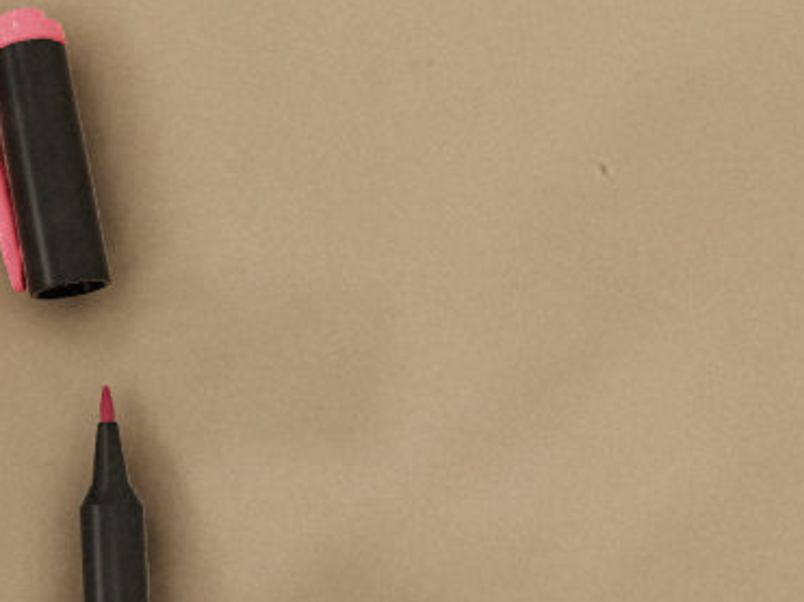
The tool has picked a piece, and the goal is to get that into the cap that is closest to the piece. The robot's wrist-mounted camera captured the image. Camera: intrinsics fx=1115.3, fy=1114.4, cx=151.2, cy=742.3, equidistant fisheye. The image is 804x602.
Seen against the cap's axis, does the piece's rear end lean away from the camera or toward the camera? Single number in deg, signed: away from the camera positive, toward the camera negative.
-6.1
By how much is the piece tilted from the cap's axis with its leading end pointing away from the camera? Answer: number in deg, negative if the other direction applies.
6.1
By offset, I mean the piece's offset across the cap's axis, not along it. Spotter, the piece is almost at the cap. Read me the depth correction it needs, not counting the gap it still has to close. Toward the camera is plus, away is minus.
+3.2 mm
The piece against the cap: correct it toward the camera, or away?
toward the camera
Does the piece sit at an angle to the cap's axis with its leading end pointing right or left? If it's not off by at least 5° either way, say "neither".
Right
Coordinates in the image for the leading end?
[105, 385]
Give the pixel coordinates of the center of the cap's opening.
[70, 290]
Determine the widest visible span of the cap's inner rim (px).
70
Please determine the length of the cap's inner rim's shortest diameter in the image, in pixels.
13
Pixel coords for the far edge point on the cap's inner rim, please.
[72, 296]
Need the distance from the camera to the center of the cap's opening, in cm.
14.3 cm
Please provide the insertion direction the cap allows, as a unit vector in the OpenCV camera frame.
[-0.18, -0.96, -0.22]
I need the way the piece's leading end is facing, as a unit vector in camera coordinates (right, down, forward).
[-0.05, -0.99, -0.12]
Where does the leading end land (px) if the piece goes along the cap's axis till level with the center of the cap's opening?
[88, 291]
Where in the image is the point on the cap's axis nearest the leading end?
[88, 385]
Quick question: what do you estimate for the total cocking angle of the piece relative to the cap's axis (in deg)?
9.7
